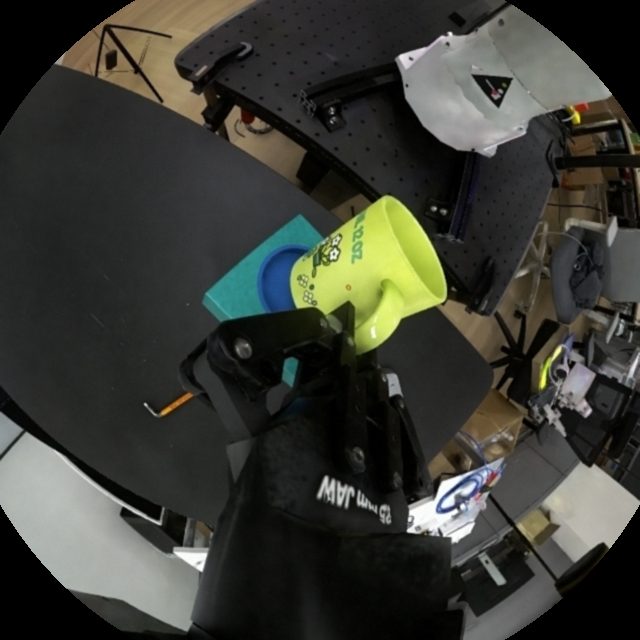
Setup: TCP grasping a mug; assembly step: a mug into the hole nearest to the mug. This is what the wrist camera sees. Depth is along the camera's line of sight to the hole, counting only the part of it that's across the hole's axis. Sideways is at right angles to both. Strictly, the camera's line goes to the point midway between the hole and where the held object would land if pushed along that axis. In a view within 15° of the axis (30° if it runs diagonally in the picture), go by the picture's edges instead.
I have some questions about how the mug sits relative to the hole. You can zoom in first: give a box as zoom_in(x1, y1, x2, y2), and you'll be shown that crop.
zoom_in(220, 160, 470, 410)
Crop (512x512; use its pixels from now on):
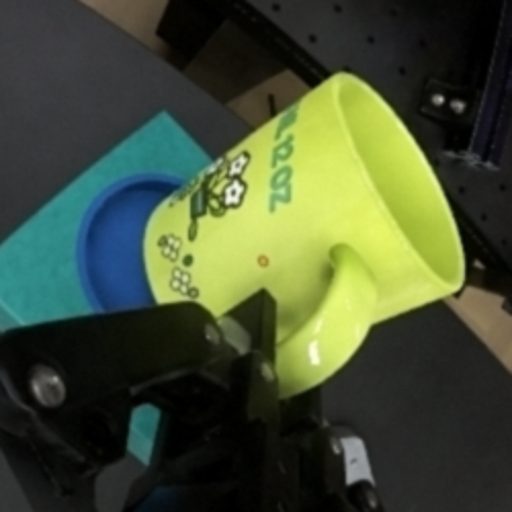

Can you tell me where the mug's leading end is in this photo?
(218, 280)

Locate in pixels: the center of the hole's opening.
(171, 262)

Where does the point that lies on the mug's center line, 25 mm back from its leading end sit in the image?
(260, 256)

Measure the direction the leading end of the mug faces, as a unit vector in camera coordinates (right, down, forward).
[-0.67, 0.33, 0.66]

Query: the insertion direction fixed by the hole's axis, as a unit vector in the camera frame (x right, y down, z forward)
[-0.51, 0.21, 0.83]

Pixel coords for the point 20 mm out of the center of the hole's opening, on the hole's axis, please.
(192, 248)

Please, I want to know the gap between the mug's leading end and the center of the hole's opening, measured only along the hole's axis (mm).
23.8 mm

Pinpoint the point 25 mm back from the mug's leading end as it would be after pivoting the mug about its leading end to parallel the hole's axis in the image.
(251, 262)

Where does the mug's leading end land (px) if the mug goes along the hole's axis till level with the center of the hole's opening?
(191, 294)

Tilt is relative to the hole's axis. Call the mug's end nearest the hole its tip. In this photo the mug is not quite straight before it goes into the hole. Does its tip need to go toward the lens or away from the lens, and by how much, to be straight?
Away from the lens, 15°

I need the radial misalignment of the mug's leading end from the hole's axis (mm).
18.0 mm
